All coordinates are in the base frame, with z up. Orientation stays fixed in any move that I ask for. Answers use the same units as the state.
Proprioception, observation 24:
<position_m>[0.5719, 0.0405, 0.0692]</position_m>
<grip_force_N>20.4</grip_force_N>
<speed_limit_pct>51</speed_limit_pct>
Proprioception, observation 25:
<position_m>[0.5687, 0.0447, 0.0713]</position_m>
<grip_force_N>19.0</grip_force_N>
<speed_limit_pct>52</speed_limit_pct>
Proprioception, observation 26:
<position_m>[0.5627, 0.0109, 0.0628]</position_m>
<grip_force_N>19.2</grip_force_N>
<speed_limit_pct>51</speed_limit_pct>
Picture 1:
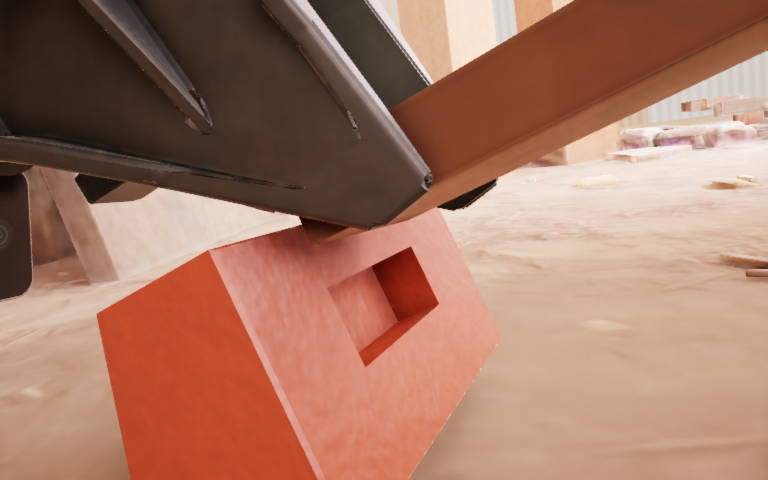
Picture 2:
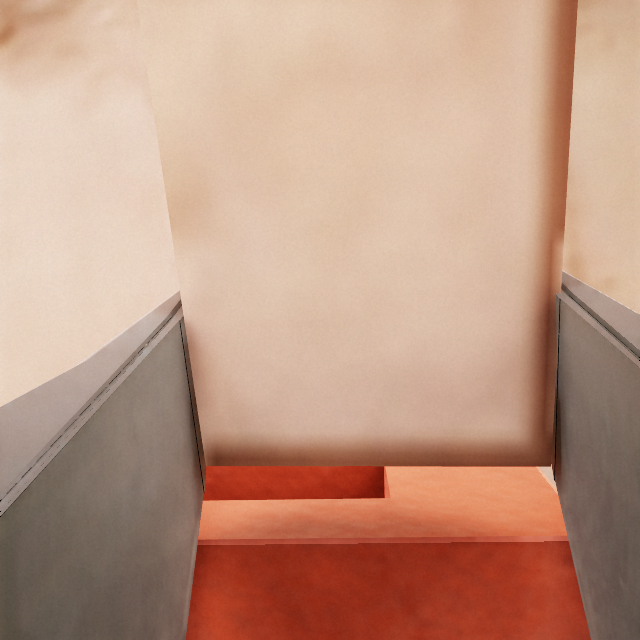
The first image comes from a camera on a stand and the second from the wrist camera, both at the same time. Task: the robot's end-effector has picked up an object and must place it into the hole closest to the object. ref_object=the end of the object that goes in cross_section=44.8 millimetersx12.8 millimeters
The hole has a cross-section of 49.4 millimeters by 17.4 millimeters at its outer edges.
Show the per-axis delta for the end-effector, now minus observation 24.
[-0.0092, -0.0296, -0.0064]
